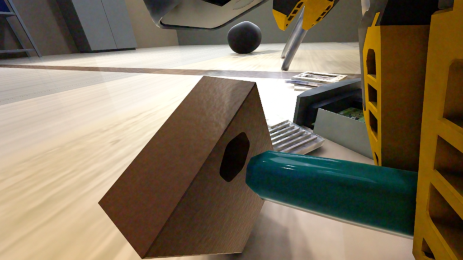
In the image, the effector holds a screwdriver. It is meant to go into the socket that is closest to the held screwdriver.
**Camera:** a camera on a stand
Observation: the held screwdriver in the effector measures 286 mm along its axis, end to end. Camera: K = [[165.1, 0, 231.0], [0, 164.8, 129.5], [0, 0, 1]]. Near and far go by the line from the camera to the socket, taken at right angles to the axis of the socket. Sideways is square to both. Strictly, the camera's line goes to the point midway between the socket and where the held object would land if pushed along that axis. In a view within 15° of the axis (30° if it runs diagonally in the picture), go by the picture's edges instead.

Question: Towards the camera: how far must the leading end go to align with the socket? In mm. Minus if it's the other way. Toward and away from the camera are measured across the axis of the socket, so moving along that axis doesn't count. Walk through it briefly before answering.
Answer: Leading end at [247, 171], socket at [236, 157]
Gap along the axis ≈ 8.8 mm
Pushed straight in, it lands at [231, 163]
Its miss has a component of 1.6 px closer to the camera
Scale that way ≈ 0.96 px/mm
Offset = 1.6 / 0.96 = 1.7 mm
=> -1.7
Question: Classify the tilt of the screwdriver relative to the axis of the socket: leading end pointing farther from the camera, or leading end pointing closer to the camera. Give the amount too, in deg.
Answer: 5° closer
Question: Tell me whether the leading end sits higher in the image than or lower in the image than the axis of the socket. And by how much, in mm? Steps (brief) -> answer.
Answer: Leading end at [247, 171], socket at [236, 157]
Gap along the axis ≈ 8.8 mm
Pushed straight in, it lands at [231, 163]
Its miss has a component of 7.8 px down in the image
Scale that way ≈ 2.12 px/mm
Offset = 7.8 / 2.12 = 3.7 mm
=> 3.7 mm lower
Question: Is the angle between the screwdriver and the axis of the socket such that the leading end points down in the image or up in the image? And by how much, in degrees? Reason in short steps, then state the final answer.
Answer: Leading end at [247, 171]
30 mm back along its center line: [324, 186]
If it were straight, that would be at [322, 204]
The difference has a component of 17.6 px up in the image
At about 2.82 px/mm, that's 17.6 / 2.82 = 6.2 mm
Its tail end leans asin(6.2 / 30) = 12° that way, so its leading end points down in the image
=> 12° down
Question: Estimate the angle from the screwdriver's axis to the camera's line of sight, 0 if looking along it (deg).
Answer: 74
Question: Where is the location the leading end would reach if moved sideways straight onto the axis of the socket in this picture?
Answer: [252, 163]
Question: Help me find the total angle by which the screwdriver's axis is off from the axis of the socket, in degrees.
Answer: 13
